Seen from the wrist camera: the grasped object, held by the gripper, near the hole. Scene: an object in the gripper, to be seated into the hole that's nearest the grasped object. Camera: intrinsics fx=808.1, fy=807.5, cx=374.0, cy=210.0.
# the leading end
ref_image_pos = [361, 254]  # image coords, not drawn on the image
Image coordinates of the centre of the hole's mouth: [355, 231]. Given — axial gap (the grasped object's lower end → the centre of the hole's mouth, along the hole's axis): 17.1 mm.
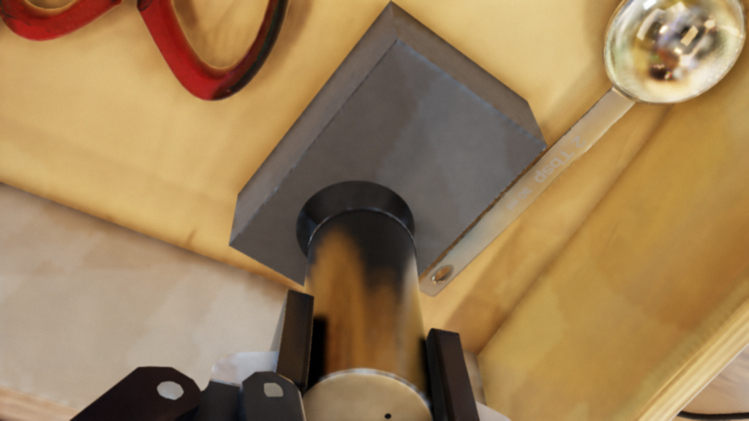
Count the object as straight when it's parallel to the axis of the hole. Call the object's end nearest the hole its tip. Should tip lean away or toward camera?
toward
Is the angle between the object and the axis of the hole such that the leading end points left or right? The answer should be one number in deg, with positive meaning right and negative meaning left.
1
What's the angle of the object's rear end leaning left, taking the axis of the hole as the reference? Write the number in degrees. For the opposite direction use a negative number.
1
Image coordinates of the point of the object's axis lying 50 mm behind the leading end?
[363, 351]
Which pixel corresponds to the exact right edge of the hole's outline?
[414, 228]
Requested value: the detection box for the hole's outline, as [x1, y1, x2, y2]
[295, 180, 414, 277]
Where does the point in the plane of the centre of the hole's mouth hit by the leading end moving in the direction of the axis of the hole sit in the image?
[360, 223]
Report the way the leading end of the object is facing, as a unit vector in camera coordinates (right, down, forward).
[-0.02, -0.43, 0.90]
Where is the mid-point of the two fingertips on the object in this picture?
[362, 341]
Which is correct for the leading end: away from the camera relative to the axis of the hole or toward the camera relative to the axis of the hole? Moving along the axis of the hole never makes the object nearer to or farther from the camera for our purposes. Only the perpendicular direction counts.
Toward
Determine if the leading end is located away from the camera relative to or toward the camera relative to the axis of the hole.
Toward
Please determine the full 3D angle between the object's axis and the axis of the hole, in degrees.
8 degrees
